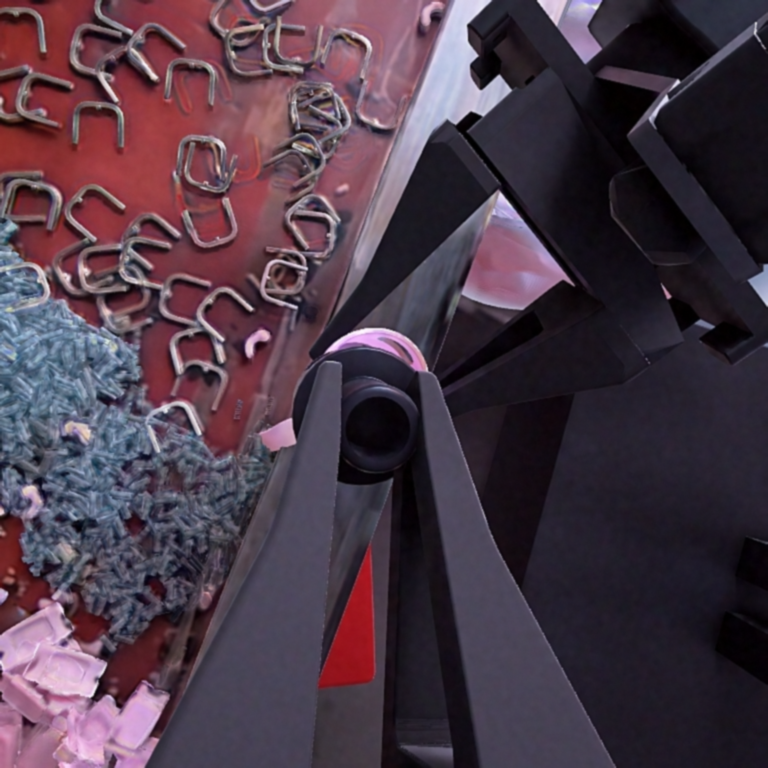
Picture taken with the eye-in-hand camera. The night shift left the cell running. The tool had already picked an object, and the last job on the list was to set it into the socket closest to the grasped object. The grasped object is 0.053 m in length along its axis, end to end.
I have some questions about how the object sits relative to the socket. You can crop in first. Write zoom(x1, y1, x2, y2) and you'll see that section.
zoom(180, 300, 460, 580)
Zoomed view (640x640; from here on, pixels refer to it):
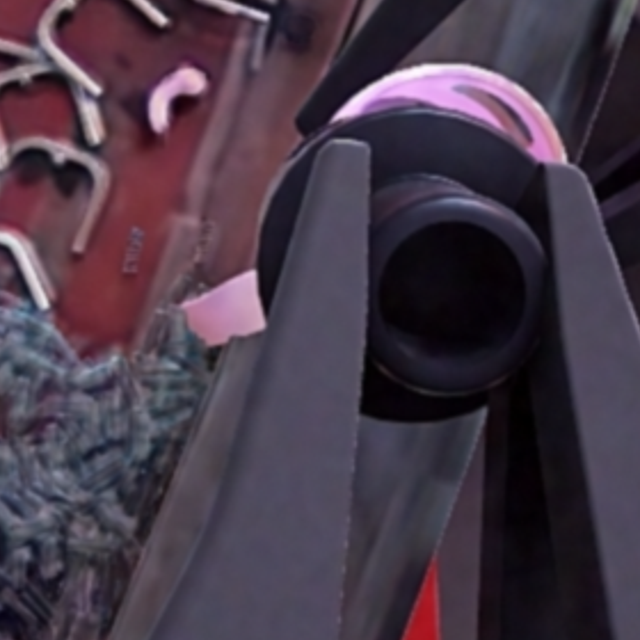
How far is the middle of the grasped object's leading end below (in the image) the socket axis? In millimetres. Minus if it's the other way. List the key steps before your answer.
Leading end at (386, 239), socket at (445, 192)
Gap along the axis ≈ 18.5 mm
Pushed straight in, it lands at (372, 230)
Its miss has a component of 37.8 px down in the image
Scale that way ≈ 8.36 px/mm
Offset = 37.8 / 8.36 = 4.5 mm
Final answer: 4.5
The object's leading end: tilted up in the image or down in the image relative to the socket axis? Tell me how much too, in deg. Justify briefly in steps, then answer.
Leading end at (386, 239)
50 mm back along its center line: (447, 290)
If it were straight, that would be at (449, 279)
The difference has a component of 11.6 px down in the image
At about 13.89 px/mm, that's 11.6 / 13.89 = 0.8 mm
Its back end leans asin(0.8 / 50) = 1° that way, so its leading end points up in the image
Final answer: Up, 1°
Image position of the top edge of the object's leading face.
(386, 110)
